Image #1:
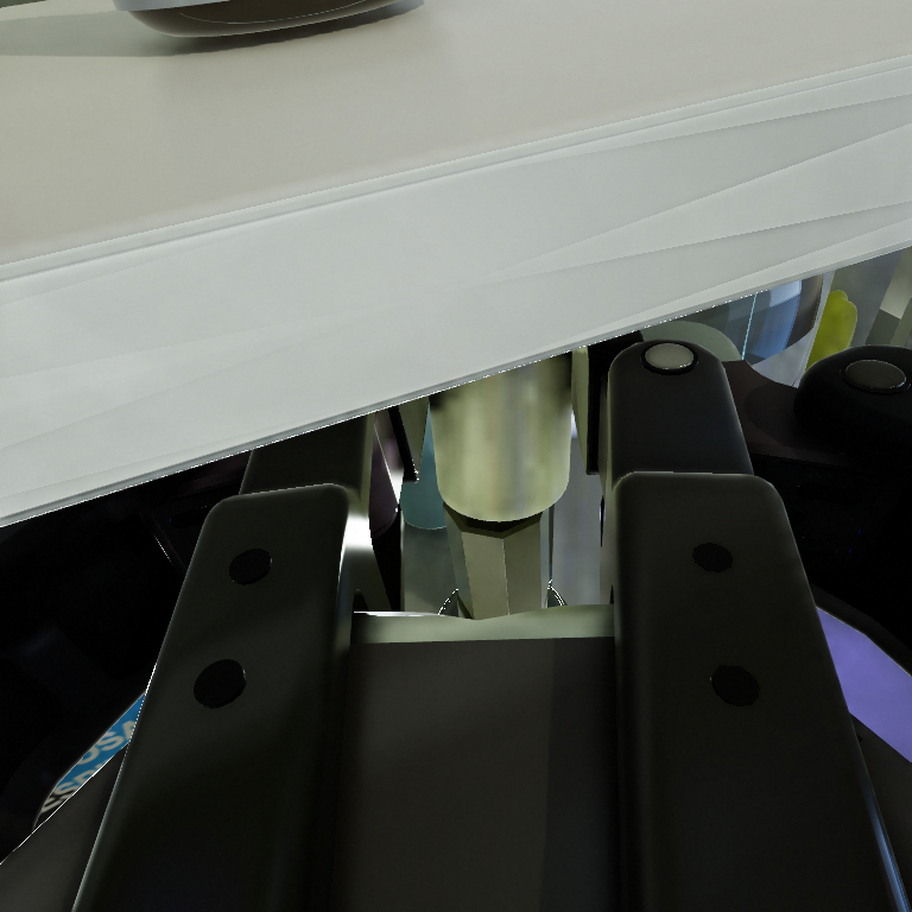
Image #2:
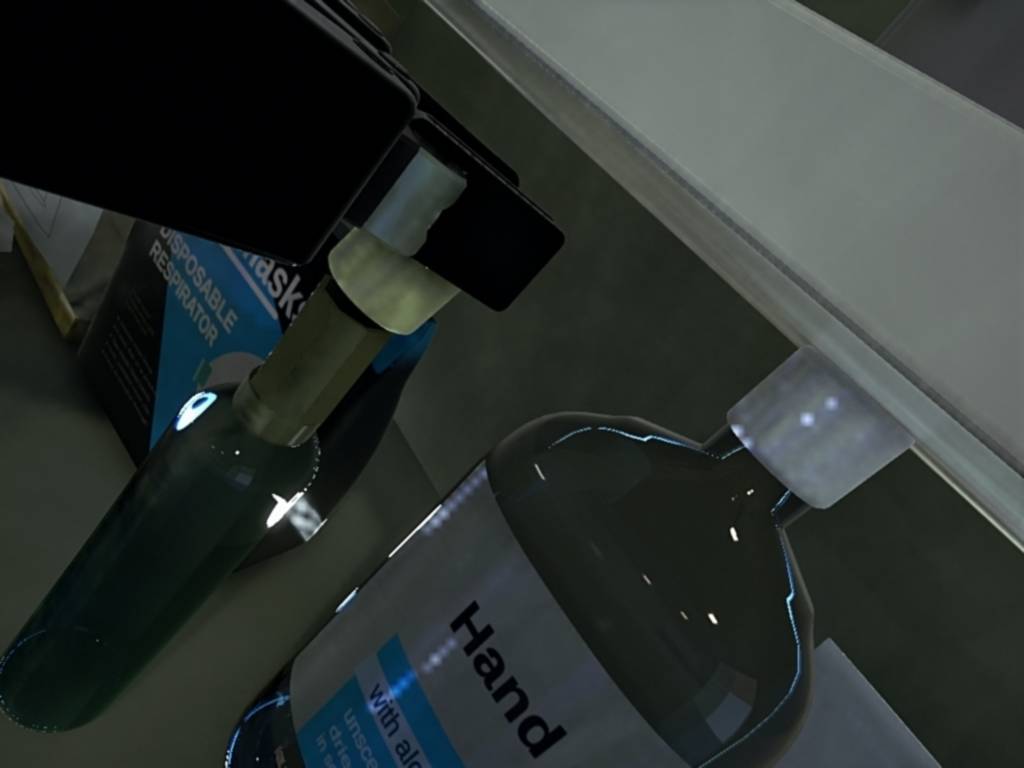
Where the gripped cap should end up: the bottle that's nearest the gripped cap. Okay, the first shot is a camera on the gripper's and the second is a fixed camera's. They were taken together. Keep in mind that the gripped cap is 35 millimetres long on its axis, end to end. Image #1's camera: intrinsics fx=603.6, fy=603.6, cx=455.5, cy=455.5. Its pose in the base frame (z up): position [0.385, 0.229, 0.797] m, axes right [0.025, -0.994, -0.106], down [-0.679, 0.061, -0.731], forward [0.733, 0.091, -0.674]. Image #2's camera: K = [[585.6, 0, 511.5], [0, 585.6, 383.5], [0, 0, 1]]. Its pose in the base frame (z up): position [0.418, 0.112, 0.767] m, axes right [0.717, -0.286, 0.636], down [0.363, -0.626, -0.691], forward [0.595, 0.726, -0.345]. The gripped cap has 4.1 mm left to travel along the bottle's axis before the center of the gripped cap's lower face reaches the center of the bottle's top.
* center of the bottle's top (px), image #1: (495, 498)
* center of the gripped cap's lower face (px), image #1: (503, 482)
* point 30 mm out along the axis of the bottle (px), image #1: (483, 371)
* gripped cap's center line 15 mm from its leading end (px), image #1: (499, 414)
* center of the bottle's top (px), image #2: (358, 304)
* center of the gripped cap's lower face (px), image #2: (370, 295)
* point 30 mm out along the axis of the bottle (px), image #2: (435, 201)
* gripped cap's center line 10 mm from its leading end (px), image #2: (400, 265)
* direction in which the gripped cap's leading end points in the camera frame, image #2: [-0.74, 0.62, 0.26]
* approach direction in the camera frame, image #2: [-0.64, 0.69, 0.34]
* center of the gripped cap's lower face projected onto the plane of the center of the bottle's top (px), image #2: (360, 308)
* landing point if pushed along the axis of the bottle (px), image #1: (504, 496)
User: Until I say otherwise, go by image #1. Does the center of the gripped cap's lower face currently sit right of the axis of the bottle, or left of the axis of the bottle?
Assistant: right
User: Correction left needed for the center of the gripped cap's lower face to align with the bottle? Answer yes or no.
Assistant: yes
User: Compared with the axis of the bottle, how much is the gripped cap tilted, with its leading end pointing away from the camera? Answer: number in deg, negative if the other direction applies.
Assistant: -9
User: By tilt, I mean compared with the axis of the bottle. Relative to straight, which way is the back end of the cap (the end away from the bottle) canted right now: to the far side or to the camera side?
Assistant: Far side
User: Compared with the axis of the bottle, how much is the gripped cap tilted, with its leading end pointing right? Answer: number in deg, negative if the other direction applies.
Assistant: -1
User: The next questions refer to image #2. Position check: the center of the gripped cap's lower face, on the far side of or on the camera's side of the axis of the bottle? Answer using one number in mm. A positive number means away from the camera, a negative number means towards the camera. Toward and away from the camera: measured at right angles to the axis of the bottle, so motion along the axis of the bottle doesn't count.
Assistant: -2
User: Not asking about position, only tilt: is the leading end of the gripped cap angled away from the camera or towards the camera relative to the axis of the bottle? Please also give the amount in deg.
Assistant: 3° towards
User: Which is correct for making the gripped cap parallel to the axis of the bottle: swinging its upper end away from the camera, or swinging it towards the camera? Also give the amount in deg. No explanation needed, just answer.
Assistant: 3° towards
